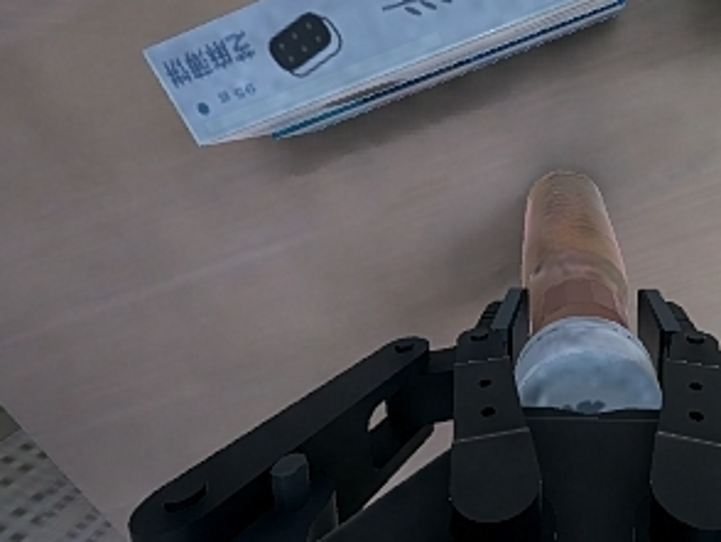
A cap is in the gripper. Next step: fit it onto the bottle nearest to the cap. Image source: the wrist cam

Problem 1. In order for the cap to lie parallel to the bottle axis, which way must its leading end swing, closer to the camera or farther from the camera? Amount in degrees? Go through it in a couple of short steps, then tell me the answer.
If it were straight, the cap would be seen about 41° from end-on
It's seen about 33° from end-on
Its tail end leans 41 - 33 = 8° closer to the camera, so its leading end points farther from the camera
Final answer: 8° closer

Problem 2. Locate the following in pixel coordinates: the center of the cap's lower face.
[584, 381]

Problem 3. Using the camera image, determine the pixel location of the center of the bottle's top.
[580, 345]

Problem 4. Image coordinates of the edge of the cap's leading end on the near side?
[579, 315]

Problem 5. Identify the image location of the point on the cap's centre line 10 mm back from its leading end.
[585, 403]

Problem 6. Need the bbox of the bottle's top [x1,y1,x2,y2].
[530, 300, 631, 386]

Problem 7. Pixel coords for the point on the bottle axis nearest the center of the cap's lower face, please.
[583, 390]

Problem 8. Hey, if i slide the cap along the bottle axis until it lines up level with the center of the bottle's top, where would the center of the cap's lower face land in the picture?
[581, 337]
